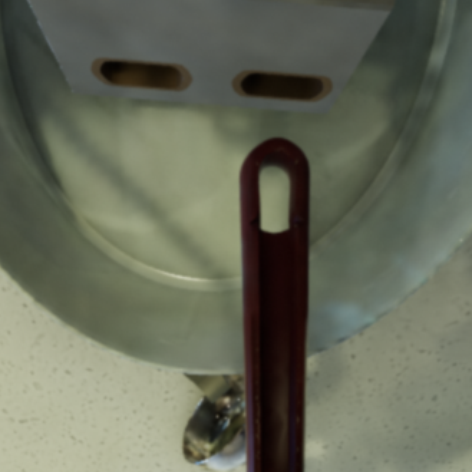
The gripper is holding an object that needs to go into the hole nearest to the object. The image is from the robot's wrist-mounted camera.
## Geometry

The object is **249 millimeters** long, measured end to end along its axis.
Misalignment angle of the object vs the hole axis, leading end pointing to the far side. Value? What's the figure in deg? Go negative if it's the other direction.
9
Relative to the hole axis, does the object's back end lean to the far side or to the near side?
near side
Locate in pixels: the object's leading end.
(274, 140)
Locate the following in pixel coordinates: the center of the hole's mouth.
(281, 86)
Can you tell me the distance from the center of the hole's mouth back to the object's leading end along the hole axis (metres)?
0.0124
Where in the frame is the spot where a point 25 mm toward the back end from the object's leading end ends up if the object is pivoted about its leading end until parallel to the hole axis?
(263, 239)
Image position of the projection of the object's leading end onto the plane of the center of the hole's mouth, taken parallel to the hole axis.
(280, 86)
